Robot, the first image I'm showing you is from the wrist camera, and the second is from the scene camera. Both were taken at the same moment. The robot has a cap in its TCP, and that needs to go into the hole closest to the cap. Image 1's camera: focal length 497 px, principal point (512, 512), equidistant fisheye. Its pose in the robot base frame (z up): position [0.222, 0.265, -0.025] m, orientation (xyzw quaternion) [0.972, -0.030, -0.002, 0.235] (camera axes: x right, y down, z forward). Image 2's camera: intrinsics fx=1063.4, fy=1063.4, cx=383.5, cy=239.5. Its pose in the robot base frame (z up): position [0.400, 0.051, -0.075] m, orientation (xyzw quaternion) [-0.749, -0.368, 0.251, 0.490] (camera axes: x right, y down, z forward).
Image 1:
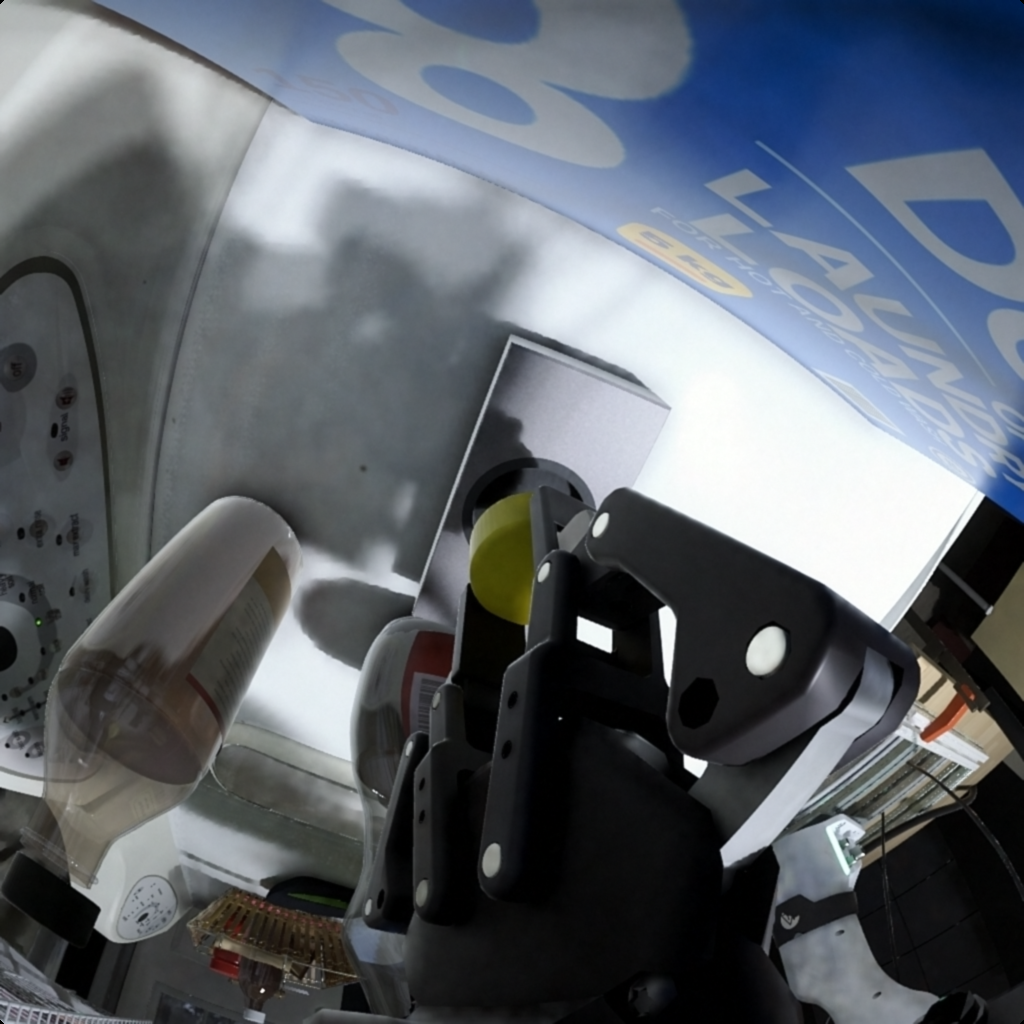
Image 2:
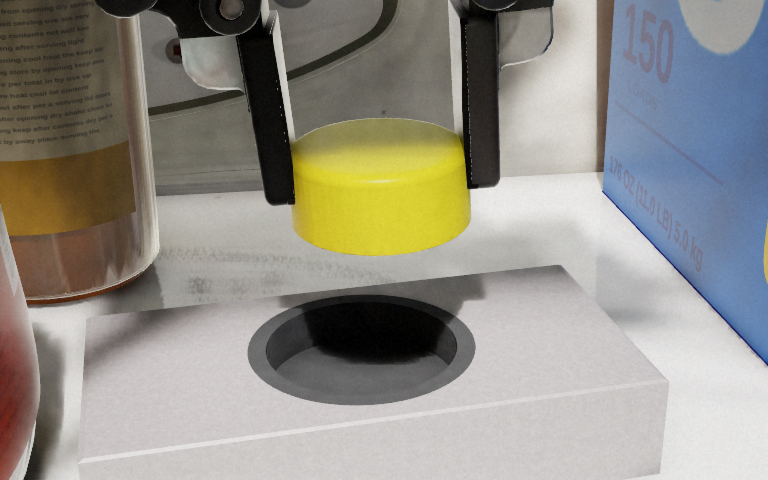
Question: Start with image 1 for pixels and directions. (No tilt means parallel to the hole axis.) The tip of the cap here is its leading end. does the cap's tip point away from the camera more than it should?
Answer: no

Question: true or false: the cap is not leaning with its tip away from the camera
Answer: true

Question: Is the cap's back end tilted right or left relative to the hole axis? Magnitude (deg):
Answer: right, 1.1 degrees

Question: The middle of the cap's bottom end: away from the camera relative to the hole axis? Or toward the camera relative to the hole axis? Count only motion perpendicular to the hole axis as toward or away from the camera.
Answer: toward

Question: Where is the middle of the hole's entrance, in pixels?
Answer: (529, 521)

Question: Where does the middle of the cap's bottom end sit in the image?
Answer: (531, 546)

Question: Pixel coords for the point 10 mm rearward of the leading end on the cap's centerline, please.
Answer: (533, 564)

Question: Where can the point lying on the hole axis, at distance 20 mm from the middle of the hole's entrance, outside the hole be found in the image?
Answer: (532, 548)

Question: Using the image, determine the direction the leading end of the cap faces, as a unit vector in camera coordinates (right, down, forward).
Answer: [-0.03, -0.49, 0.87]

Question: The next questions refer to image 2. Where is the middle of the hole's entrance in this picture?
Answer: (361, 344)

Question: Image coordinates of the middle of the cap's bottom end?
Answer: (381, 217)

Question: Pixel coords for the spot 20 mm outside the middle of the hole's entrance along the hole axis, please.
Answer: (359, 264)

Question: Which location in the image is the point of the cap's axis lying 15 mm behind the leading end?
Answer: (379, 153)

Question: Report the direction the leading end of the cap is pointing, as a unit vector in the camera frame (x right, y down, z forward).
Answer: [0.03, 0.90, 0.43]

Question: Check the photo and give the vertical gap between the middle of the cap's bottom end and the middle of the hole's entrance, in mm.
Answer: 29.6 mm

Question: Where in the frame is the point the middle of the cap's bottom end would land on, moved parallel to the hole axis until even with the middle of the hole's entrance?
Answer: (383, 335)

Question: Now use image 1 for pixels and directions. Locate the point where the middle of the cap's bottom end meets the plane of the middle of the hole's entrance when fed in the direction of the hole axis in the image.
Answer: (527, 505)
